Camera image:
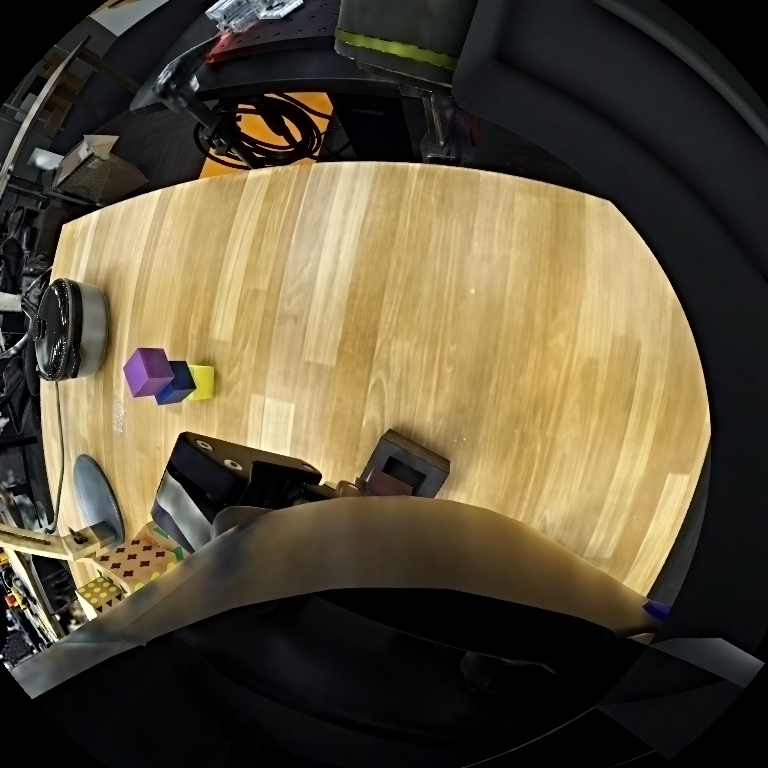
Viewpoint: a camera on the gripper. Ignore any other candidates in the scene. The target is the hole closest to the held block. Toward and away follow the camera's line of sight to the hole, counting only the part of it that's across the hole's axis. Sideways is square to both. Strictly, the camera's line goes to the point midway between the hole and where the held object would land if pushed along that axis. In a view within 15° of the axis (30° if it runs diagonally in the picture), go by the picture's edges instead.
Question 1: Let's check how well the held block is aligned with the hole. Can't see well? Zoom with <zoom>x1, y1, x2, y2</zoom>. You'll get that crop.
<zoom>330, 430, 480, 580</zoom>
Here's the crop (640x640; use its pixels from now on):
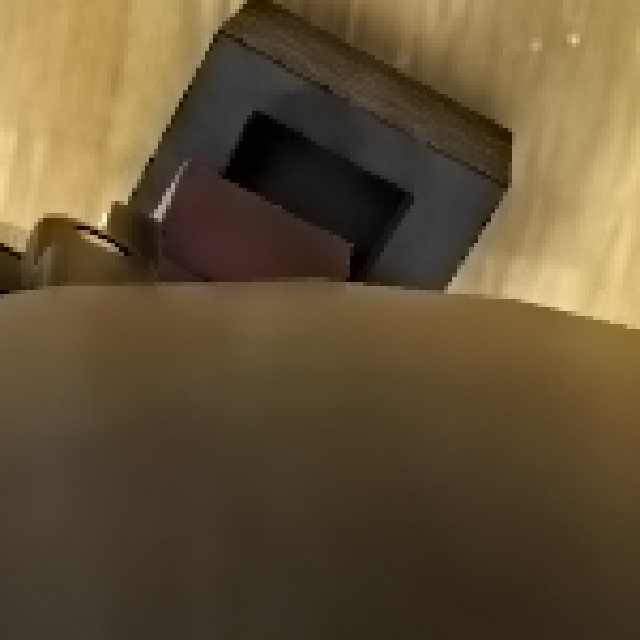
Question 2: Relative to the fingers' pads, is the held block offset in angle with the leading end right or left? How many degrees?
Hard to tell from this view: probably between 12° left and 31° right. A closer look or another angle would help.
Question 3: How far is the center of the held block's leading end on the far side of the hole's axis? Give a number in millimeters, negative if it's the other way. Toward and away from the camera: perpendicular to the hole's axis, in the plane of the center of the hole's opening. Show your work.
Leading end at (227, 269), hole at (292, 225)
Gap along the axis ≈ 12.5 mm
Pushed straight in, it lands at (245, 237)
Its miss has a component of 31.9 px farther from the camera
Scale that way ≈ 6.27 px/mm
Offset = 31.9 / 6.27 = 5.1 mm
=> 5.1
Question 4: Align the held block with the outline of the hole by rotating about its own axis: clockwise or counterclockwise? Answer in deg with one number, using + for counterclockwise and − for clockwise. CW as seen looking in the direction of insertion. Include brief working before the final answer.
Across its leading end, its midline runs from (146, 225) to (307, 310)
Matched to the hole, that would run from (144, 228) to (309, 308)
So it's rolled about 2° clockwise
=> 2
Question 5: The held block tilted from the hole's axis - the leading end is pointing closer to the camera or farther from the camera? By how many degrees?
closer, 5°
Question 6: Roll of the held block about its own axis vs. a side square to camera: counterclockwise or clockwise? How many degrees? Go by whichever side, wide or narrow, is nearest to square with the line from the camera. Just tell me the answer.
clockwise, 14°
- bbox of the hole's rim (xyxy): [174, 108, 415, 337]
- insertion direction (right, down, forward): [0.21, -0.06, 0.98]
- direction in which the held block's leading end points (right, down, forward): [0.14, -0.19, 0.97]
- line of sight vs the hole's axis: 23°
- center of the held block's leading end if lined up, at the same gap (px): (277, 257)
